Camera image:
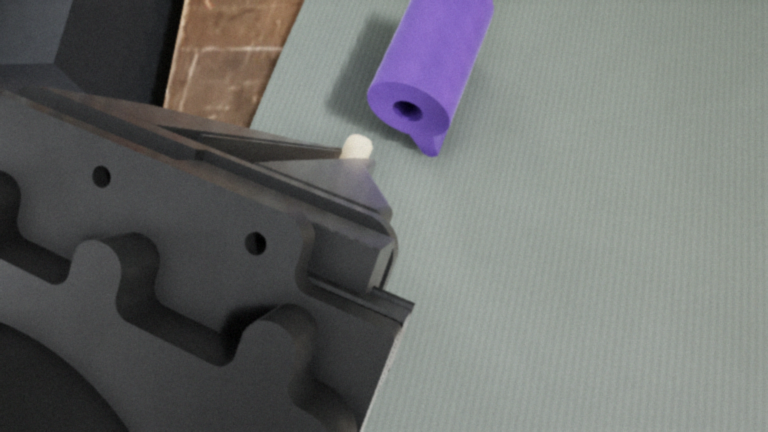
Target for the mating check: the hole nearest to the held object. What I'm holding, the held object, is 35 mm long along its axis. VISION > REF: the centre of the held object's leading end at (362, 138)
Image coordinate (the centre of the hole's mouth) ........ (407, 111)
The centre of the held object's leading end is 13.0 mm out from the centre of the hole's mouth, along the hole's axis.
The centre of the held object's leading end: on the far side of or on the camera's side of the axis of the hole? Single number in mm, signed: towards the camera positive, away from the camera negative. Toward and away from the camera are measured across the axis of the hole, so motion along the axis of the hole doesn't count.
-3.4
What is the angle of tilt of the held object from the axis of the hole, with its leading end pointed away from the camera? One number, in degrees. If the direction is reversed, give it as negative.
-1
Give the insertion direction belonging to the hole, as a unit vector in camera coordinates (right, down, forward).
[0.36, -0.88, 0.31]
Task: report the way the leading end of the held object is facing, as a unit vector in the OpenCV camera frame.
[0.36, -0.88, 0.30]
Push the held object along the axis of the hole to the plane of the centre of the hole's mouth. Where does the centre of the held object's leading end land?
(378, 104)
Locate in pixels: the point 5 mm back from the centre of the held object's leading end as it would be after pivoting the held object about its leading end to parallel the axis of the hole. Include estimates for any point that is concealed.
(355, 152)
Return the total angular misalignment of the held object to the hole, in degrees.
1
